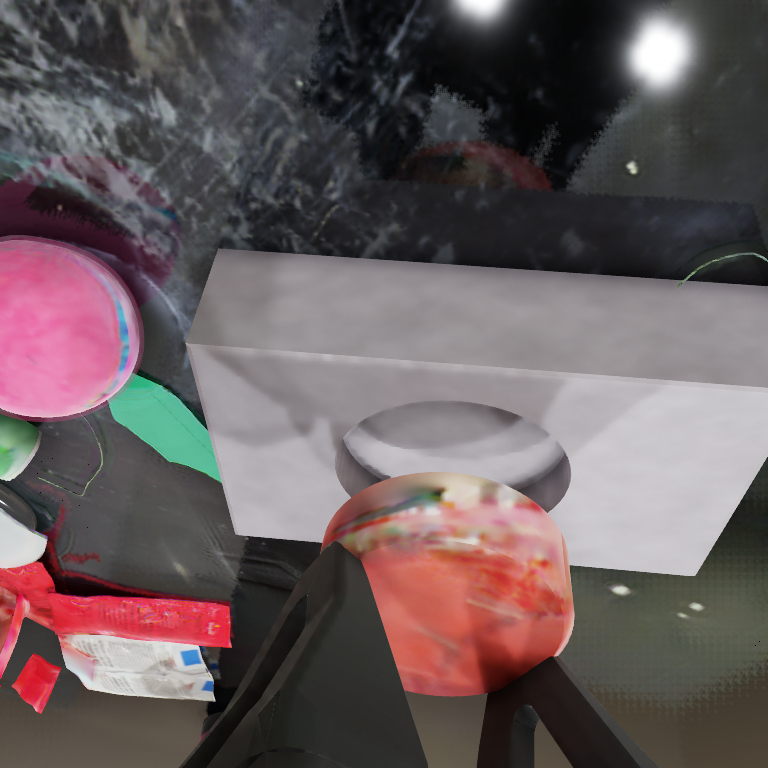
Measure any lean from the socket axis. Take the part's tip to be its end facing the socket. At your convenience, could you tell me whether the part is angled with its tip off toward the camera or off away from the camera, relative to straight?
Away
